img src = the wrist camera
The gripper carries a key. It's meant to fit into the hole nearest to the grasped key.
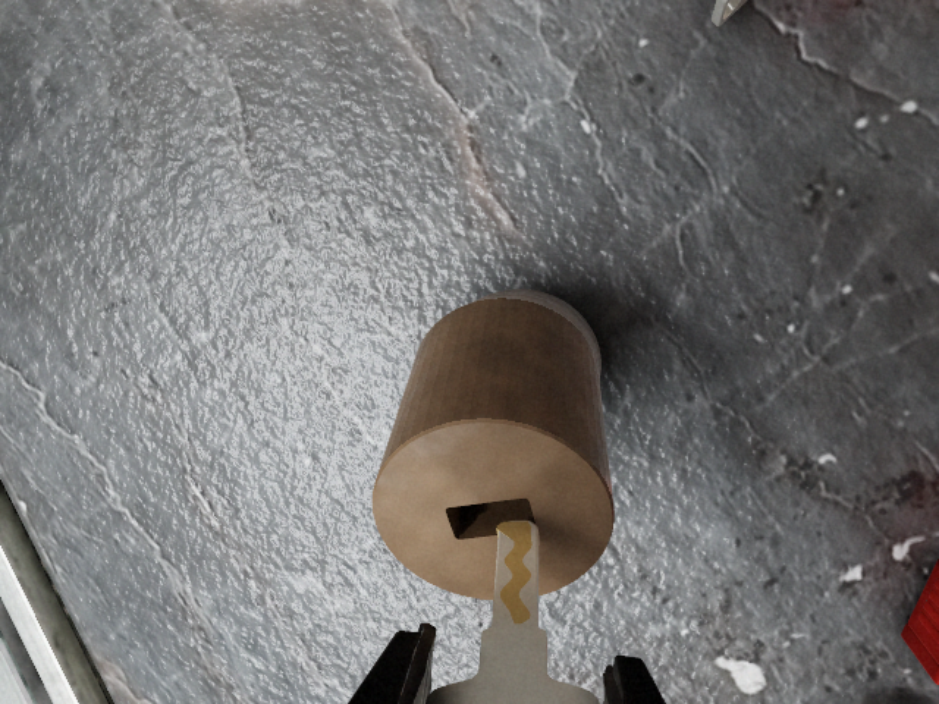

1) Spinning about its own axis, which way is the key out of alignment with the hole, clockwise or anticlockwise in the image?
It's out clockwise.
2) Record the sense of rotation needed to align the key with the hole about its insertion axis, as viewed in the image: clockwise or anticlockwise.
anticlockwise
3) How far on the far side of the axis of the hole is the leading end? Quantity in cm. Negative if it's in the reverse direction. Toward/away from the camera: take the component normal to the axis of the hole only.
-0.03
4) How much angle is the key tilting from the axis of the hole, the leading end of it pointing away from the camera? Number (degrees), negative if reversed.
0
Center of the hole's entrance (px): [490, 519]
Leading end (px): [517, 524]
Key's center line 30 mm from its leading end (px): [511, 678]
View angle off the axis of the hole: 44°
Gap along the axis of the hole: 0.09 cm
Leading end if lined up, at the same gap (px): [490, 523]
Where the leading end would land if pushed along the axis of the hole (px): [517, 520]
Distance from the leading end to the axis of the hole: 0.48 cm
